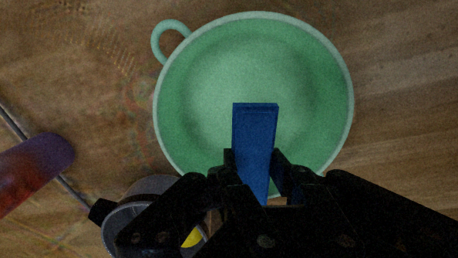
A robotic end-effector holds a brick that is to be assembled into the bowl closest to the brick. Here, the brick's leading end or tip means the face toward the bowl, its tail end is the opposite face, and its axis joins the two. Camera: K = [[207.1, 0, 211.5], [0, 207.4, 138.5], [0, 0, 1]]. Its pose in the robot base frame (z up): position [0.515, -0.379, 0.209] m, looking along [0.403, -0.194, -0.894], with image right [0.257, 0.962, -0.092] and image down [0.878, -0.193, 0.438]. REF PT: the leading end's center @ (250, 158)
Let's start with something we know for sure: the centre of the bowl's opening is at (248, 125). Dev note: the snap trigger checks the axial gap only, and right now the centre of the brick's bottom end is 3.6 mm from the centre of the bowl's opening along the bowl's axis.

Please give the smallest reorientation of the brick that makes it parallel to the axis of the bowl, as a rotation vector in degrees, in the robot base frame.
[0, 0, 0]
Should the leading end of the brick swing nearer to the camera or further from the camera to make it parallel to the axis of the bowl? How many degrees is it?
Nearer, 0.1 degrees
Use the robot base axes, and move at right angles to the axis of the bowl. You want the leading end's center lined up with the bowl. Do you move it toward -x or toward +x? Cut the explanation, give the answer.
-x
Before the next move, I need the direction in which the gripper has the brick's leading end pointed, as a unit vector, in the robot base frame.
[0.00, 0.00, -1.00]
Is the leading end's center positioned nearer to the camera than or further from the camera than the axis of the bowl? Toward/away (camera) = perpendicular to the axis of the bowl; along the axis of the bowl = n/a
Further
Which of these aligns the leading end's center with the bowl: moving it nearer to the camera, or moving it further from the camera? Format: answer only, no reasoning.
Nearer
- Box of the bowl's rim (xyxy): [157, 18, 348, 198]
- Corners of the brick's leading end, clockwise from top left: (232, 102), (276, 102), (264, 203), (230, 201)
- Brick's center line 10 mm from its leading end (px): (251, 165)
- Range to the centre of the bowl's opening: 16.6 cm
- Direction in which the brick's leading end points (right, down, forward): [0.09, -0.44, 0.89]
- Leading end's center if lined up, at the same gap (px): (248, 127)
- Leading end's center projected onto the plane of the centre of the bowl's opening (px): (250, 156)
